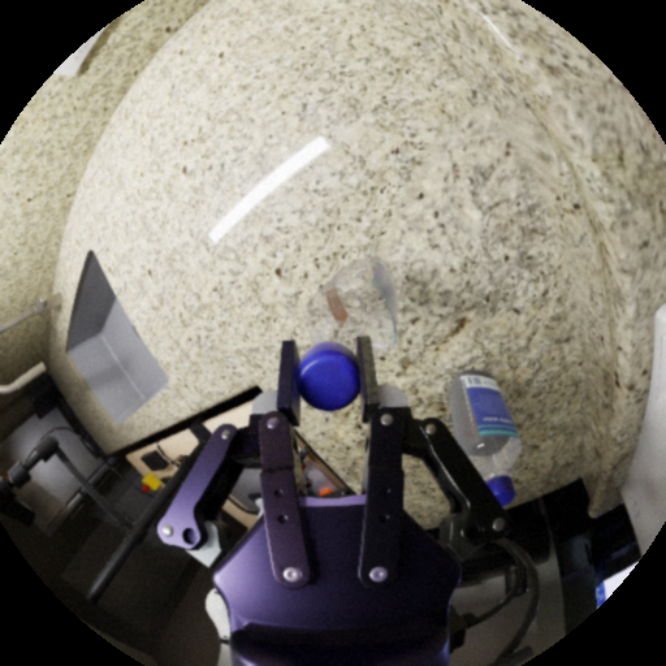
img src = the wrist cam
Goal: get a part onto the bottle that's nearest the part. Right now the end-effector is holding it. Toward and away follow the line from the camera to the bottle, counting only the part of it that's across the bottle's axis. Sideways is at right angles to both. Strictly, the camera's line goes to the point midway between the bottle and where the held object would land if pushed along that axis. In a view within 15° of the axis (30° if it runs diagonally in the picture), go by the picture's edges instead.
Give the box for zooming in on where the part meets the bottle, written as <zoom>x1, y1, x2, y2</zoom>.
<zoom>240, 280, 380, 420</zoom>
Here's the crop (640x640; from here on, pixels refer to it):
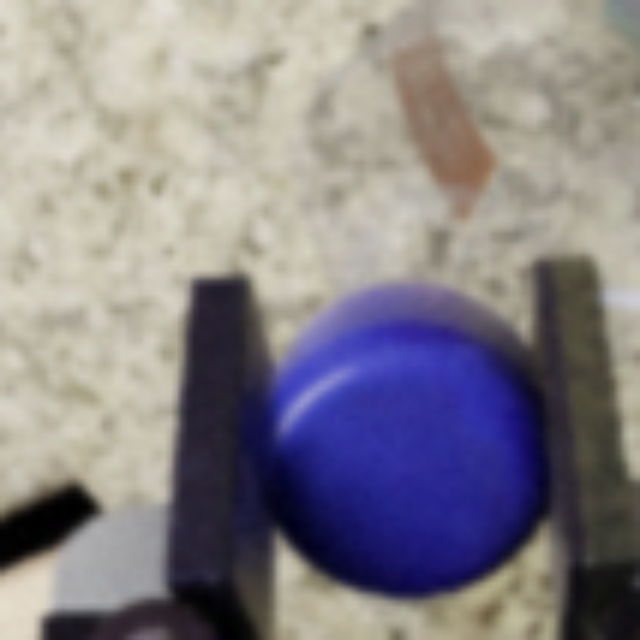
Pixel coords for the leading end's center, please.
(409, 411)
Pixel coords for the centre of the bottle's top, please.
(456, 309)
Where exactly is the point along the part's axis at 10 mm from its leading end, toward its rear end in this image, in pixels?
(407, 446)
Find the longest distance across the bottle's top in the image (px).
228 px
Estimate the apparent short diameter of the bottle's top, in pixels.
195 px
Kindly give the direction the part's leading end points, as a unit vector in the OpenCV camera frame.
[0.00, -0.23, 0.97]
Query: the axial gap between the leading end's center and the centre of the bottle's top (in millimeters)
25.9 mm
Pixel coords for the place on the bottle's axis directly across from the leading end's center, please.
(408, 414)
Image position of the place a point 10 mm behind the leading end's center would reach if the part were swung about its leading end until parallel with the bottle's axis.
(386, 461)
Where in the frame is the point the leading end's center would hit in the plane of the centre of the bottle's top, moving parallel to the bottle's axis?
(457, 306)
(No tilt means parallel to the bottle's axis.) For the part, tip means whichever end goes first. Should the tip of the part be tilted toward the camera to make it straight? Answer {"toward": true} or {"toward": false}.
{"toward": true}
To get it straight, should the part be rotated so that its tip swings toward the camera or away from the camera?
Toward the camera
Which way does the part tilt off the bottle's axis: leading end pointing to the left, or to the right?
Left
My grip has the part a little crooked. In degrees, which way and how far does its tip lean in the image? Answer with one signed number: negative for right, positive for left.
8°
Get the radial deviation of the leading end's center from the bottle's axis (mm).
0.4 mm
